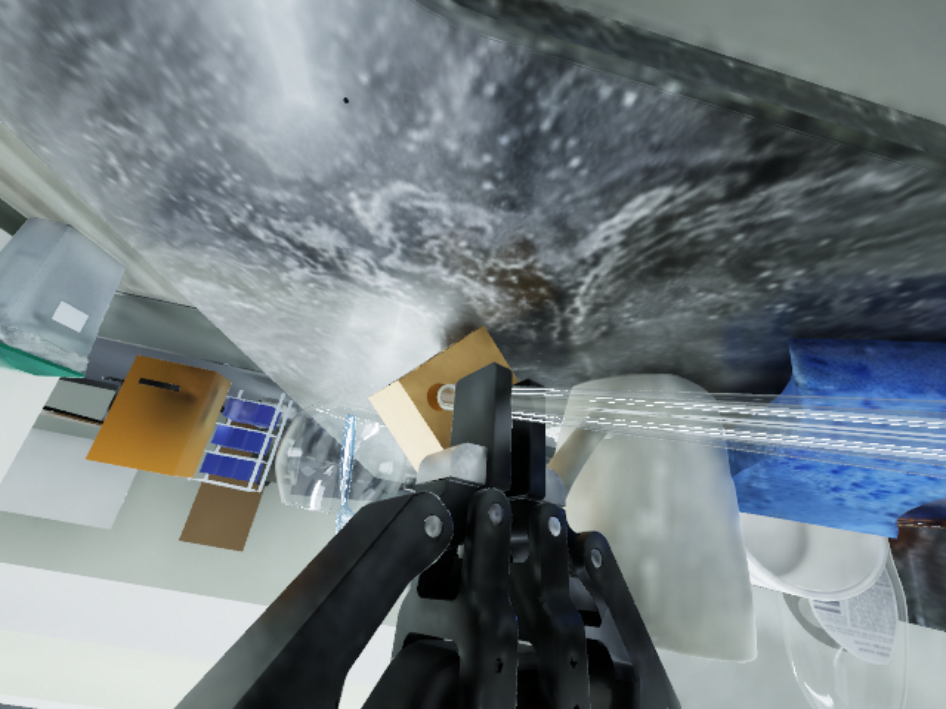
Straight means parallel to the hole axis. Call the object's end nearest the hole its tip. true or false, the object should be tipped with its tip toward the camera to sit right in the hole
false
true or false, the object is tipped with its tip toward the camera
true
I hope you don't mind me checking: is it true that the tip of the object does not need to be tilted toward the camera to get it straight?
Yes
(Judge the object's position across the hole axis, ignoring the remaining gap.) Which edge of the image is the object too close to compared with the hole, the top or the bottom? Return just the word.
bottom
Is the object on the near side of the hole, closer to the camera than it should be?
No
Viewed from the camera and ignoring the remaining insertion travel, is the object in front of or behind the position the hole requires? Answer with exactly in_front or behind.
behind
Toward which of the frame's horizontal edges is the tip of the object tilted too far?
Toward the top edge
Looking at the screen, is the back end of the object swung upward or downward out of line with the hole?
downward
